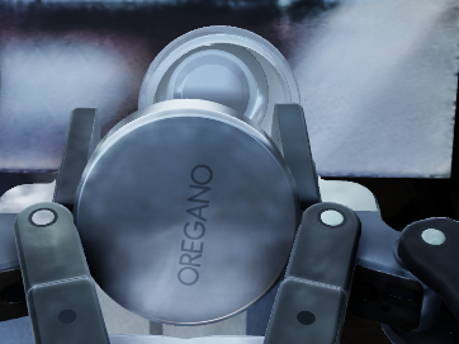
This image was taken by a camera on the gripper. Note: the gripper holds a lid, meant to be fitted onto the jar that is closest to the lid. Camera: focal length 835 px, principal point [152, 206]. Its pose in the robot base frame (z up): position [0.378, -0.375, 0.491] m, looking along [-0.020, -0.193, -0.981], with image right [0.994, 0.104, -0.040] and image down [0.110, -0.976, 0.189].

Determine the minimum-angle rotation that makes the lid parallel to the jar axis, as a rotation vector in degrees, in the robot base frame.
[-5, -1, 0]
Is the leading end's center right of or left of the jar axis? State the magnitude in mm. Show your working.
Leading end at [186, 203], jar at [221, 113]
Gap along the axis ≈ 33.9 mm
Pushed straight on, it lands at [186, 178]
Its miss has a component of 34.1 px left
Scale that way ≈ 4.04 px/mm
Offset = 34.1 / 4.04 = 8.4 mm
Final answer: left, 8.4 mm
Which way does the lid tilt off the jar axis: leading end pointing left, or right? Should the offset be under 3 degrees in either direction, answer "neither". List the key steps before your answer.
Leading end at [186, 203]
10 mm back along its center line: [186, 217]
If it were straight, that would be at [186, 213]
The difference has a component of 0.3 px right
At about 5.05 px/mm, that's 0.3 / 5.05 = 0.1 mm
Its tail end leans asin(0.1 / 10) = 1° that way, so its leading end points left
Final answer: neither
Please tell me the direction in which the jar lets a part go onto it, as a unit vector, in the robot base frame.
[0.00, 0.00, -1.00]
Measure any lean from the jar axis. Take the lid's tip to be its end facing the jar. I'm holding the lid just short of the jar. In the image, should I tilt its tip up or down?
Down
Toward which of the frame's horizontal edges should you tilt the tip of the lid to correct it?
Toward the bottom edge
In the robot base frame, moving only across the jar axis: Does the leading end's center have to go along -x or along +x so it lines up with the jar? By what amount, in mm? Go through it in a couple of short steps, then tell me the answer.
Move right ≈ 8.4 mm, along [0.99, 0.10, 0.00]
Move down in the image ≈ -16.3 mm, along [0.10, -0.99, 0.00]
x: 8.4 × 0.99 + -16.3 × 0.1 = 6.7 mm
Final answer: +x, 6.7 mm
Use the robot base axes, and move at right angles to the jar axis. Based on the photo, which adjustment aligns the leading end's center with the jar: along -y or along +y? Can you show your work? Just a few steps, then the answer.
Move right ≈ 8.4 mm, along [0.99, 0.10, 0.00]
Move down in the image ≈ -16.3 mm, along [0.10, -0.99, 0.00]
y: 8.4 × 0.1 + -16.3 × -0.99 = 17.0 mm
Final answer: +y
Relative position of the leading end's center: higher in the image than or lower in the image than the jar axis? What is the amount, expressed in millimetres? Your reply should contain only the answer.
lower, 16.3 mm
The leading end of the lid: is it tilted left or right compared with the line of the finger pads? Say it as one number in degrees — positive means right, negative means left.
0
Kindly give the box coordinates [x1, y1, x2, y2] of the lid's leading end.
[80, 98, 292, 301]
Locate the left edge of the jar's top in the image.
[142, 112]
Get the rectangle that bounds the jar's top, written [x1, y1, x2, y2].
[142, 32, 300, 190]
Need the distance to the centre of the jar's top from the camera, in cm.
20.7 cm
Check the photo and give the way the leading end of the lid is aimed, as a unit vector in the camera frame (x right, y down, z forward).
[0.03, -0.28, 0.96]
